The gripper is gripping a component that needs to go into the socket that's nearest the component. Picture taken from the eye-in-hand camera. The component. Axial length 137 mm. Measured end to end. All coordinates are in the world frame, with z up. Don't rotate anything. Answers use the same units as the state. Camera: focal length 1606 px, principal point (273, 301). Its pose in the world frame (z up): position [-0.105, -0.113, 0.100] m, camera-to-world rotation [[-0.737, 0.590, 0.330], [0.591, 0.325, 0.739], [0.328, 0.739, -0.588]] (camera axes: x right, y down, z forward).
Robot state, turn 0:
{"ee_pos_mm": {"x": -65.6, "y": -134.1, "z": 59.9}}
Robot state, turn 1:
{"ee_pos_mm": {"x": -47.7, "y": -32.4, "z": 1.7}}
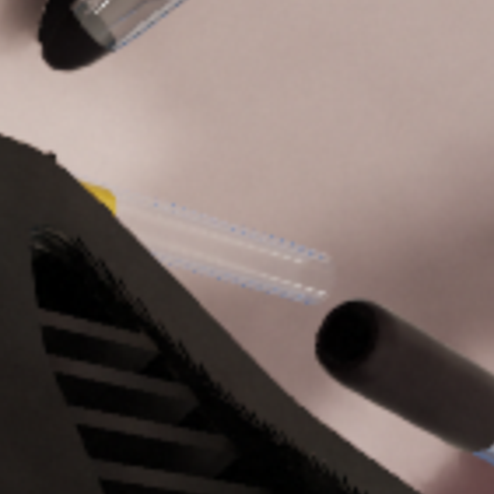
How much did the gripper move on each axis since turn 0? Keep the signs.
{"x": 17.9, "y": 101.7, "z": -58.2}
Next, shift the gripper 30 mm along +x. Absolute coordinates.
{"x": -17.7, "y": -32.4, "z": 1.7}
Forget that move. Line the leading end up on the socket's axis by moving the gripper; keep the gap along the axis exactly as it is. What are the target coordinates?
{"x": -47.2, "y": -32.7, "z": 8.5}
